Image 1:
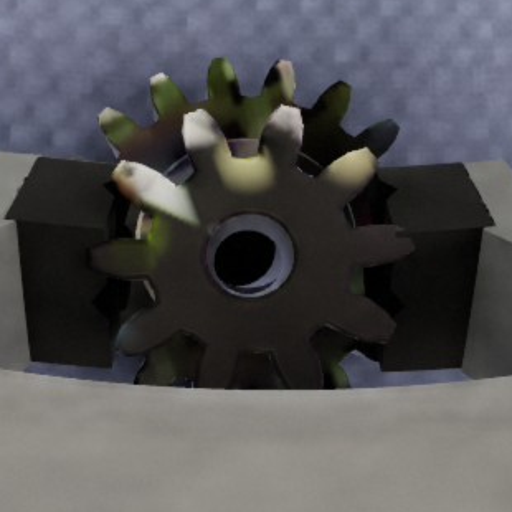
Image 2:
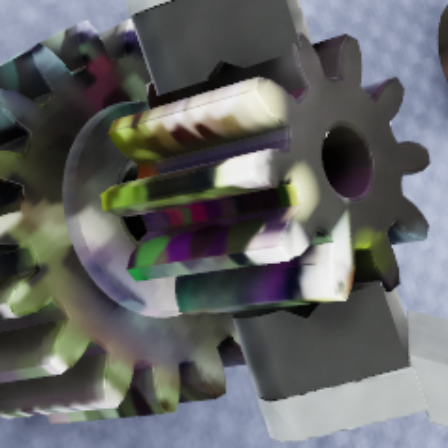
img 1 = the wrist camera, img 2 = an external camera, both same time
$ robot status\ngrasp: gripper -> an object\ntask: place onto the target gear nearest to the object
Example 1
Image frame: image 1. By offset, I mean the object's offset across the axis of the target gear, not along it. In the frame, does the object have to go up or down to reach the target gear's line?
It has to go up in the frame.
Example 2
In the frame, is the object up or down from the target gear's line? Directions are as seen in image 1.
It's down from the line in the frame.
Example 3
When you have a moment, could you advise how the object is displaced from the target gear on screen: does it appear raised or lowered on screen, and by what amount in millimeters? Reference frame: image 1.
Lowered, 3 mm
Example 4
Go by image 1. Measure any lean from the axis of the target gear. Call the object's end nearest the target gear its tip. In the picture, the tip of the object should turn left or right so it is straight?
left
